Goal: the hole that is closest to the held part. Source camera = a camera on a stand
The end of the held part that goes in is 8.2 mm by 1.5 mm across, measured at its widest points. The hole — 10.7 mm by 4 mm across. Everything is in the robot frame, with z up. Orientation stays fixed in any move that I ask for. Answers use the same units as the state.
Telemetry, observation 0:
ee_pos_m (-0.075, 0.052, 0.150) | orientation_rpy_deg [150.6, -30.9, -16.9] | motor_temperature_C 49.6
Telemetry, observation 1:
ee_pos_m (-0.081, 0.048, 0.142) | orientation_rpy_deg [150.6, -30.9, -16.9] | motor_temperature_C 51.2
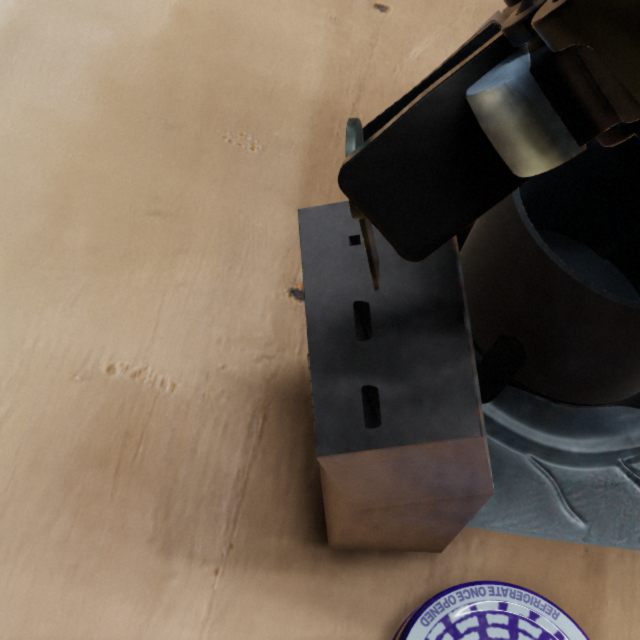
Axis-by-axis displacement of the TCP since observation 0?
(-0.006, -0.004, -0.008)
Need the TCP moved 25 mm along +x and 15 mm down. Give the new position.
(-0.056, 0.048, 0.127)
